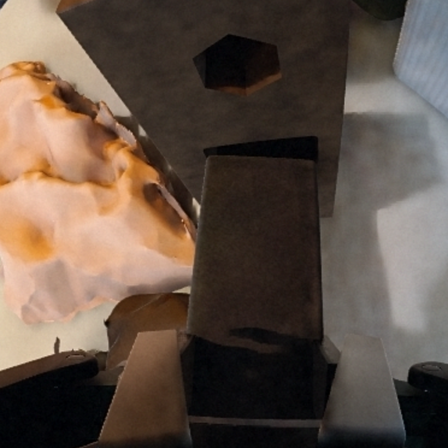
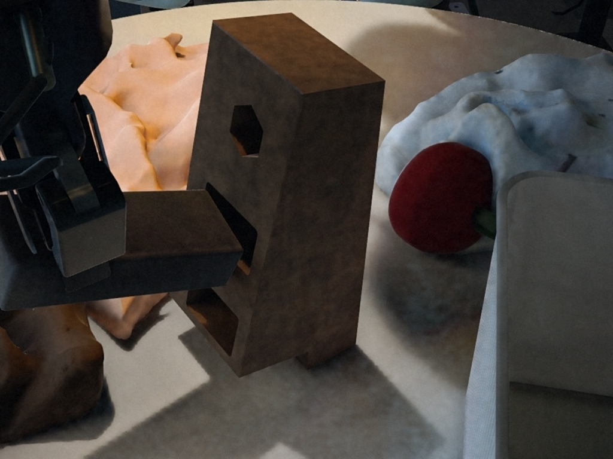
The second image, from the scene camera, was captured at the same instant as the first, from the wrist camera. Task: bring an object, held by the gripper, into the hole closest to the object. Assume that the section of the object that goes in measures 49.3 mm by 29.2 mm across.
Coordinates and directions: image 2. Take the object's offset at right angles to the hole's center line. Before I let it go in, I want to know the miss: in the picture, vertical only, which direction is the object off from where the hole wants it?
Down

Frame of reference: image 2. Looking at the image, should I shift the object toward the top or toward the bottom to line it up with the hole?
Shift it toward the top of the image.

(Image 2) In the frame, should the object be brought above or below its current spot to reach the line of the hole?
Above

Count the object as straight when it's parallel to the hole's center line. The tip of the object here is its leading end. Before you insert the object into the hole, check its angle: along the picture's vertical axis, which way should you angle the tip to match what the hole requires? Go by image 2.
Up

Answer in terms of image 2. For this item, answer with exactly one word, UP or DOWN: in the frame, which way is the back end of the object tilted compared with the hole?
UP

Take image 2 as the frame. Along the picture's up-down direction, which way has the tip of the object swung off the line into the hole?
Downward

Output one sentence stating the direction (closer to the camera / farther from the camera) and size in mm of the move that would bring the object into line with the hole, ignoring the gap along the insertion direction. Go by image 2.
Move it 7 mm closer to the camera.

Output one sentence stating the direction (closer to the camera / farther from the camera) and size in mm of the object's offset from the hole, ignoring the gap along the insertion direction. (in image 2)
The object is 7 mm farther from the camera.

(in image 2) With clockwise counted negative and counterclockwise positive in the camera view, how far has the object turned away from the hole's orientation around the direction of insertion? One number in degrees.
-10°

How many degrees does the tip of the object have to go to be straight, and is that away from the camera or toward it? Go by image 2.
4°, toward the camera
